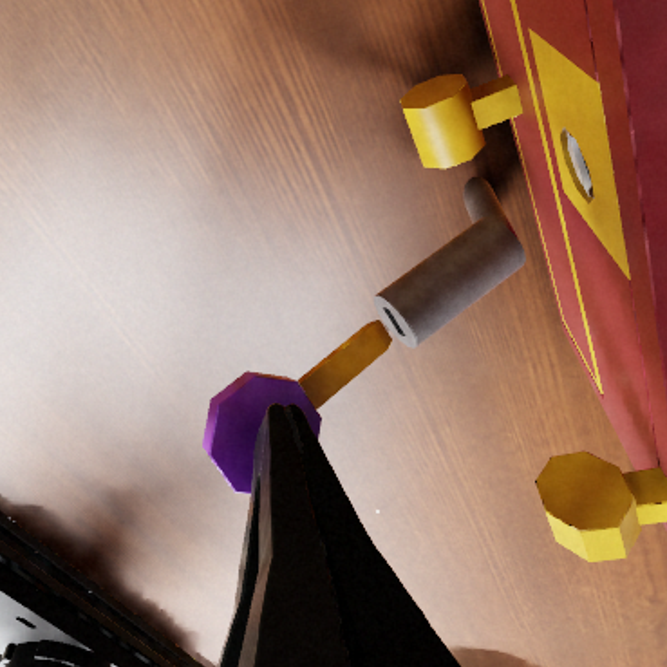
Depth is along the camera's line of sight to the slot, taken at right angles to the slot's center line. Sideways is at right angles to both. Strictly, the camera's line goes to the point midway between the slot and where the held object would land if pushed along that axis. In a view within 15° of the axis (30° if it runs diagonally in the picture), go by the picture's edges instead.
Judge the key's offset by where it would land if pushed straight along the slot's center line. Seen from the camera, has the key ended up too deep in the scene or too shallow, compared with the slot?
Too shallow
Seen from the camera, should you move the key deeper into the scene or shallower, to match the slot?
Deeper
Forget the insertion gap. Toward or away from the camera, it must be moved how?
Away from the camera
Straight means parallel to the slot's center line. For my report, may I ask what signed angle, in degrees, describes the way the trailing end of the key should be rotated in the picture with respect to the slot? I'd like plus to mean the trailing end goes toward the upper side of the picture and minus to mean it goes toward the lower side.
+2.8°
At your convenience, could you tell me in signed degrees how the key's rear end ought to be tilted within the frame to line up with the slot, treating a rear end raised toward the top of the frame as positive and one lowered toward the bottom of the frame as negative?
+2.8°
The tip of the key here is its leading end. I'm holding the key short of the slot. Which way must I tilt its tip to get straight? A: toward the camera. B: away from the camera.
A
